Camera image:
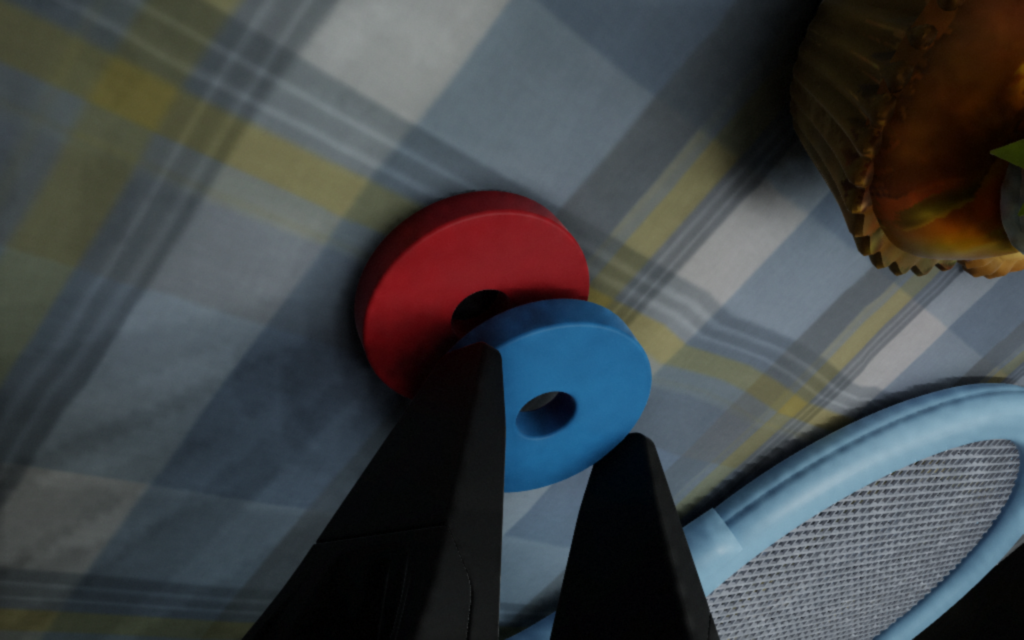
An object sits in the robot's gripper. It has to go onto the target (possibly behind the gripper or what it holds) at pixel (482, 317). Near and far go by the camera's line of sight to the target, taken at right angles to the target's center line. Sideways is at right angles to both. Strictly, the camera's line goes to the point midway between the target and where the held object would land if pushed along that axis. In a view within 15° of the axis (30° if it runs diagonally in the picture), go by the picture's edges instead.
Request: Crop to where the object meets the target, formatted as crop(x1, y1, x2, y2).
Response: crop(160, 20, 710, 570)
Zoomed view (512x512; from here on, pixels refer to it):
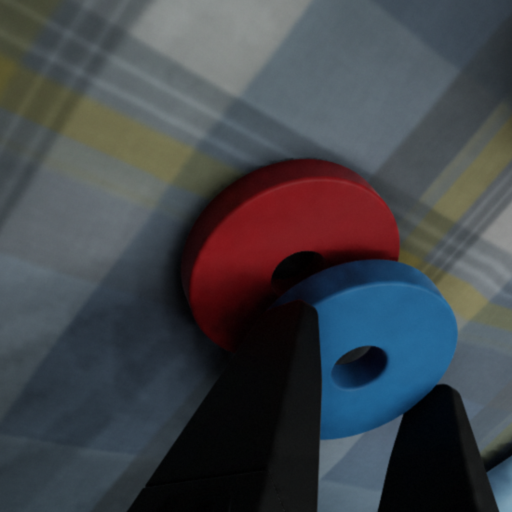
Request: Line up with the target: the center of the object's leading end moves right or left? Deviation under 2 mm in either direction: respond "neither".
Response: neither
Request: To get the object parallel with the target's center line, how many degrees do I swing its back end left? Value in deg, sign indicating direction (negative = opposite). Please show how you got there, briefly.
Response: Leading end at (346,342)
10 mm back along its center line: (363,376)
If it were straight, that would be at (366,375)
The difference has a component of 3.0 px left
At about 5.01 px/mm, that's 3.0 / 5.01 = 0.6 mm
Its back end leans asin(0.6 / 10) = 3° that way, so its leading end points right
=> -3
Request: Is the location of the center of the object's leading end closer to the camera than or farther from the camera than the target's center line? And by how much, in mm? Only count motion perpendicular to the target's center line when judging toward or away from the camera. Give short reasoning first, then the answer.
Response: Leading end at (346,342), target at (300,277)
Gap along the axis ≈ 5.0 mm
Pushed straight on, it lands at (337,327)
Its miss has a component of 61.7 px farther from the camera
Scale that way ≈ 3.39 px/mm
Offset = 61.7 / 3.39 = 18.2 mm
=> farther, 18.2 mm
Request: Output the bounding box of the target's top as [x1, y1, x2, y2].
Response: [189, 177, 400, 360]
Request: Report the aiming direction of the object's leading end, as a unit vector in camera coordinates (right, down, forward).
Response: [-0.32, -0.61, 0.73]
